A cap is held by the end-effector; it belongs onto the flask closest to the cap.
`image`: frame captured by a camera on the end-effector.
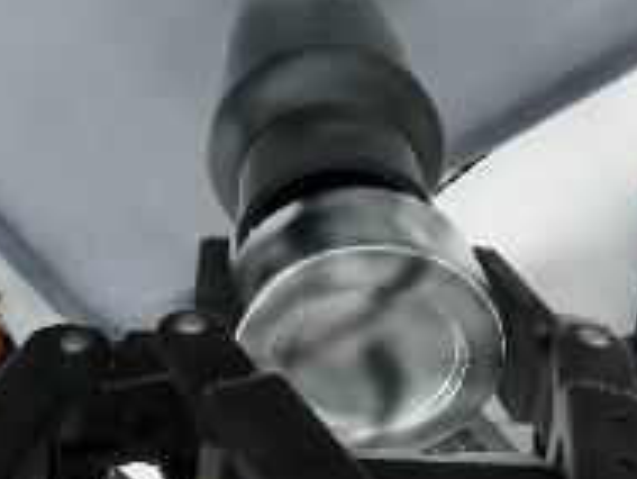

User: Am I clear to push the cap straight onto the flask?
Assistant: Not yet. Swing the cap's rear end 3° left, pivoting on its leading end. Move the cap 1.0 mm left and 4.5 mm towards the camera. Then slide it straight on.

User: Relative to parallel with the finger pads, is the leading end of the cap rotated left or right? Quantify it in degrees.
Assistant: right, 1°
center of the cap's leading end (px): (350, 295)
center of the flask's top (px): (338, 247)
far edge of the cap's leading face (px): (364, 386)
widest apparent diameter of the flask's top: 206 px
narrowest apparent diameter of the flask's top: 169 px
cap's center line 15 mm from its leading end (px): (360, 340)
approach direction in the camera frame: [0.02, -0.45, 0.89]
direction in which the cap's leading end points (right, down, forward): [-0.02, -0.45, 0.89]
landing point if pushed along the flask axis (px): (344, 262)
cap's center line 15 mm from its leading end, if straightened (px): (357, 341)
